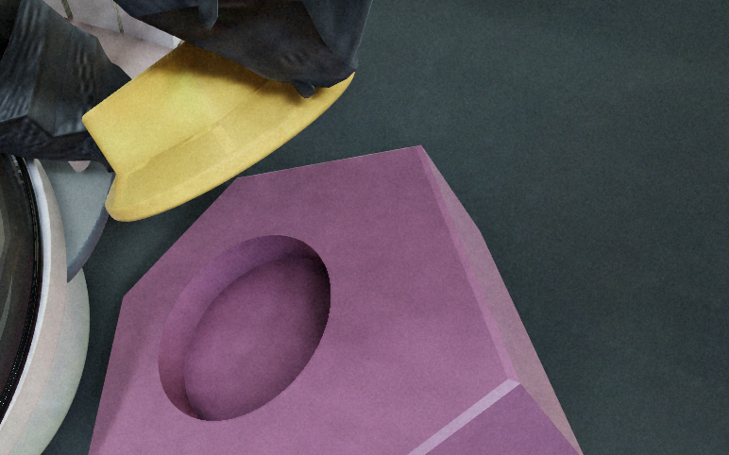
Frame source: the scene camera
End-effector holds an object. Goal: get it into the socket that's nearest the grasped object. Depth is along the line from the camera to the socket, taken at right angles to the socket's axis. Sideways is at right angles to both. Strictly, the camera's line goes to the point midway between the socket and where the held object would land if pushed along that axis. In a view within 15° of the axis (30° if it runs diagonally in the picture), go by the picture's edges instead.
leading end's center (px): (220, 144)
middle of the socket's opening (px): (232, 320)
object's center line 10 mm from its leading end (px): (180, 76)
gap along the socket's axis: 27.5 mm
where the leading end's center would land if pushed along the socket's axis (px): (331, 257)

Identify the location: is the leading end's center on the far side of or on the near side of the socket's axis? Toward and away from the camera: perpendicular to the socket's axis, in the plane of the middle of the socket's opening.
near side

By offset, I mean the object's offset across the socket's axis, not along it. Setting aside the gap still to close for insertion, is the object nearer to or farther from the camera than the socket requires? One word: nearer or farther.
nearer

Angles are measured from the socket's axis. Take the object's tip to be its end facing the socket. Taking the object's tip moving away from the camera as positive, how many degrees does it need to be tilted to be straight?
10°

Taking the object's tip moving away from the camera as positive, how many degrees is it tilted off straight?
-10°

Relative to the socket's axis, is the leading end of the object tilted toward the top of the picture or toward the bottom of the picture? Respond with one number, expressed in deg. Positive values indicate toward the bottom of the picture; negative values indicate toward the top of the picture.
15

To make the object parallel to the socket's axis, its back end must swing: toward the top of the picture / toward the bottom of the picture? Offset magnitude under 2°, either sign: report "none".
down

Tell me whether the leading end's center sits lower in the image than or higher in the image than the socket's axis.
higher

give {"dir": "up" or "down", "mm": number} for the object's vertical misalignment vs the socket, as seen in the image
{"dir": "up", "mm": 18.5}
